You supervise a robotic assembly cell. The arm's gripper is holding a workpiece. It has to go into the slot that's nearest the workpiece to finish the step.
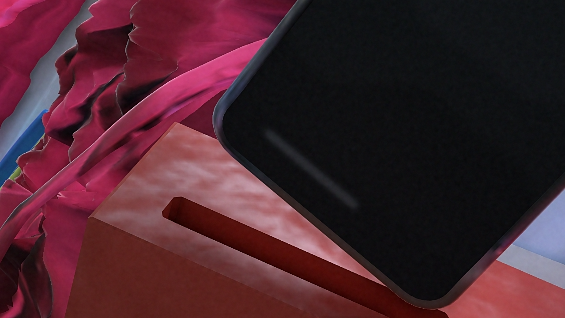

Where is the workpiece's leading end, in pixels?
[318, 222]

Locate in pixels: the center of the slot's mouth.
[304, 265]

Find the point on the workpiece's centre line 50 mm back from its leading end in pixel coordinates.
[441, 83]

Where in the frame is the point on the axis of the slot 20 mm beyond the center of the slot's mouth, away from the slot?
[325, 205]

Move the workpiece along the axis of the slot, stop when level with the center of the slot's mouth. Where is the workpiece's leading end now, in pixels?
[303, 265]

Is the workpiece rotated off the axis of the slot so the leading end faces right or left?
Left

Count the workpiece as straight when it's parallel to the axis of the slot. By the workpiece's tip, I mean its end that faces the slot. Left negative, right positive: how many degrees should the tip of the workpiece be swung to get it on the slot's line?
20°

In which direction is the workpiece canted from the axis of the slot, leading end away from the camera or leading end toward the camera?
Toward

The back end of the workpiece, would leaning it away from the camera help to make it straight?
No
